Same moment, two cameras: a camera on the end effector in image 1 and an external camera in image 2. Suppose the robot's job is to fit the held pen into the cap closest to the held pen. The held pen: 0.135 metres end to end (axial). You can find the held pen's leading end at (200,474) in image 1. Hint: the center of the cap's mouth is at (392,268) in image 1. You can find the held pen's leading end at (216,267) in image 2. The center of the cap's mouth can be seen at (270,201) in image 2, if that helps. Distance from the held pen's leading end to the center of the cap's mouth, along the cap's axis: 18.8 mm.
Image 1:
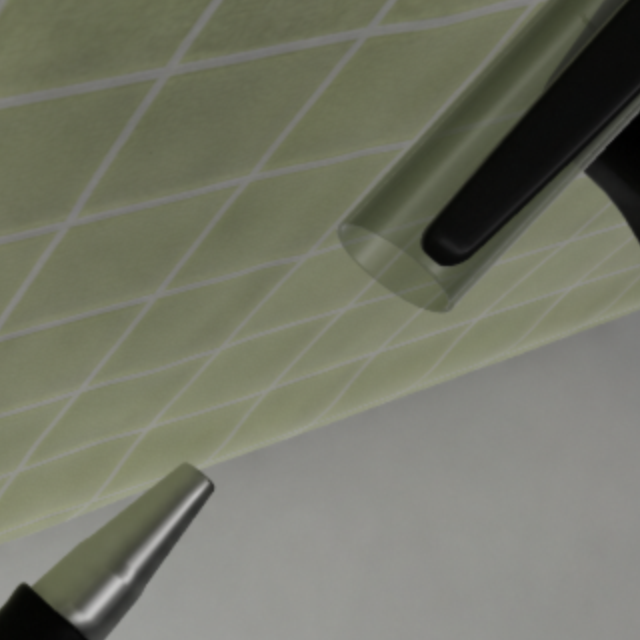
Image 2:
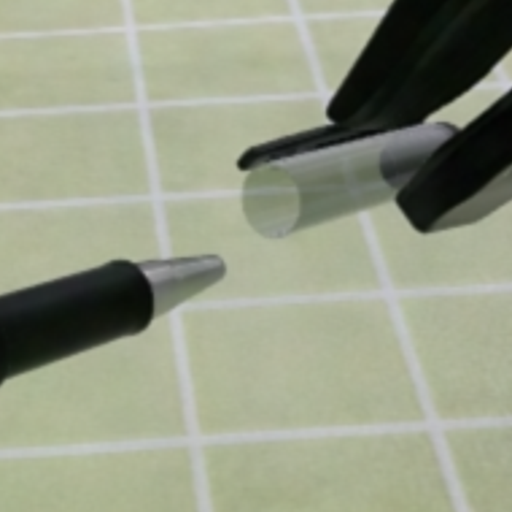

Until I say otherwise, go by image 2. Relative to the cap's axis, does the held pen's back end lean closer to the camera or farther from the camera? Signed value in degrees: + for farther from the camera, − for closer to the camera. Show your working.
If it were straight, the held pen would be seen about 41° from end-on
It's seen about 42° from end-on
Its back end leans 42 - 41 = 1° farther from the camera, so its leading end points closer to the camera
Final answer: +1

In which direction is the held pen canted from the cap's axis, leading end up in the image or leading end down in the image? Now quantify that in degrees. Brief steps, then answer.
Leading end at (216,267)
30 mm back along its center line: (28,328)
If it were straight, that would be at (30,327)
The difference has a component of 0.4 px down in the image
At about 9.8 px/mm, that's 0.4 / 9.8 = 0.0 mm
Its back end leans asin(0.0 / 30) = 0° that way
Final answer: 0°

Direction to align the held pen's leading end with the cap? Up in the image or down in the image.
Up

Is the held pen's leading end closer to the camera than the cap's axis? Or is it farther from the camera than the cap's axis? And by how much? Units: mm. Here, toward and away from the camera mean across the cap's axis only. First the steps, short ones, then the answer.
Image 2: leading end at (216,267), cap at (270,201)
Image 1: leading end at (200,474), cap at (392,268)
Let g be the gap along the axis, d the offset away from image 2's camera, and s the offset downward in image 2
s ≈ 5.8 mm
In image 2 it looks 7.9 mm out along the axis: 0.62 g + 0.78 d - 0.02 s = 7.9
In image 1 it looks 20.1 mm out along the axis: 0.96 g - 0.18 d + 0.22 s = 20.1
Solving: g = 18.7 mm, d = -4.6 mm
Final answer: Closer, 4.6 mm
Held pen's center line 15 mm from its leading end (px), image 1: (67,614)
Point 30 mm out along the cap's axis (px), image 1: (102,577)
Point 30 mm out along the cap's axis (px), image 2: (110,246)
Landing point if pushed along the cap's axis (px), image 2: (311,237)
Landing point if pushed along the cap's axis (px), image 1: (372,290)
